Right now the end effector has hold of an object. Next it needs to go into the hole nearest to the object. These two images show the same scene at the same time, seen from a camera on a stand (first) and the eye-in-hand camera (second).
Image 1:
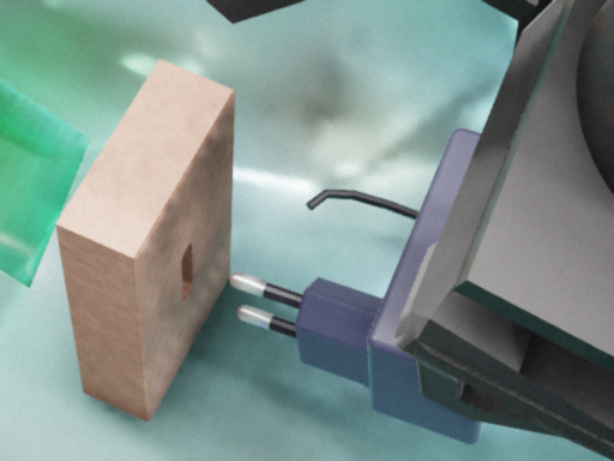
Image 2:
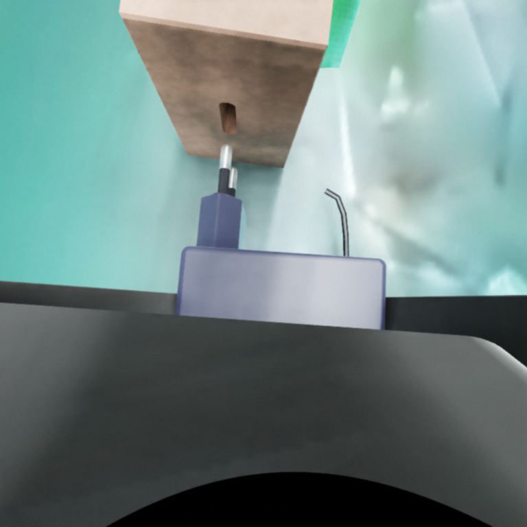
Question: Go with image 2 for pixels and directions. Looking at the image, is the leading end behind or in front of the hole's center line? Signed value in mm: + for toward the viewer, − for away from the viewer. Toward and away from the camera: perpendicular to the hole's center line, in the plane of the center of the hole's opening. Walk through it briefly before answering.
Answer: Image 2: leading end at [230, 156], hole at [228, 120]
Image 1: leading end at [233, 294], hole at [187, 272]
Let g be the gap along the axis, d the offset away from image 2's camera, and s the offset to the right in image 2
s ≈ 2.2 mm
In image 2 it looks 12.1 mm out along the axis: 0.91 g + 0.41 d = 12.1
In image 1 it looks 0.2 mm across the axis (down is positive): 0.51 d - 0.86 s = 0.2
Solving: g = 11.4 mm, d = 4.1 mm
So: -4.1

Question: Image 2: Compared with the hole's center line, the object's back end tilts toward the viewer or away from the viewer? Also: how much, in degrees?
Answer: 5 deg toward

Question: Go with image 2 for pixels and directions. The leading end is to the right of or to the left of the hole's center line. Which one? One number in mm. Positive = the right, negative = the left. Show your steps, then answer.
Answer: Leading end at [230, 156], hole at [228, 120]
Gap along the axis ≈ 11.5 mm
Pushed straight in, it lands at [234, 126]
Its miss has a component of 6.2 px to the right
Scale that way ≈ 2.81 px/mm
Offset = 6.2 / 2.81 = 2.2 mm
So: 2.2

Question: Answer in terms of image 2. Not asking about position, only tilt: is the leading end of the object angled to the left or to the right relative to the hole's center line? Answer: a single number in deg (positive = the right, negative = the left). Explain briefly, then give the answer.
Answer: Leading end at [230, 156]
50 mm back along its center line: [218, 293]
If it were straight, that would be at [212, 293]
The difference has a component of 5.3 px to the right
At about 2.86 px/mm, that's 5.3 / 2.86 = 1.9 mm
Its back end leans asin(1.9 / 50) = 2° that way, so its leading end points to the left
So: -2

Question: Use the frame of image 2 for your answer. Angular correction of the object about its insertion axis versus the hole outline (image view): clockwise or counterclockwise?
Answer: clockwise

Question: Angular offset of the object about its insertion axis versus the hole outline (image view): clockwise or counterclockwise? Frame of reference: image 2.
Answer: counterclockwise

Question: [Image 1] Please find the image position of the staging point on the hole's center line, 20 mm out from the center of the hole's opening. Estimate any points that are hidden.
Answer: [263, 306]

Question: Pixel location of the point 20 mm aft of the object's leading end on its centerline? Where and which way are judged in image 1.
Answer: [311, 321]

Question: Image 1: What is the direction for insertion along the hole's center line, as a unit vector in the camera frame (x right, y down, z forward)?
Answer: [-0.91, -0.39, 0.16]

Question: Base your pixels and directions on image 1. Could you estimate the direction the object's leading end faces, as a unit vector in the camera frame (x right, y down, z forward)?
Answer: [-0.93, -0.31, 0.21]

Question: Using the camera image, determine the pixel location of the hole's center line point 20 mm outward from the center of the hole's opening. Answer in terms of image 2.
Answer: [221, 175]

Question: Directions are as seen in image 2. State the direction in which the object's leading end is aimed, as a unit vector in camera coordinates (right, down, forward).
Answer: [0.07, -0.99, 0.12]

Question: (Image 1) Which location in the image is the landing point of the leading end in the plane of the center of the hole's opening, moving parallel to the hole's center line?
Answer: [190, 275]

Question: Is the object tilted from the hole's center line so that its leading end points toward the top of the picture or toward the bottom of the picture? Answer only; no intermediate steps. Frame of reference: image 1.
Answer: Down

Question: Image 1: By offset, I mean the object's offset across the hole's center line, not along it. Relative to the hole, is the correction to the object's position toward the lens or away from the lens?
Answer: Toward the lens

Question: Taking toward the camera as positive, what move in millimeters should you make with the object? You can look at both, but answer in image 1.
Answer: 4.6 mm
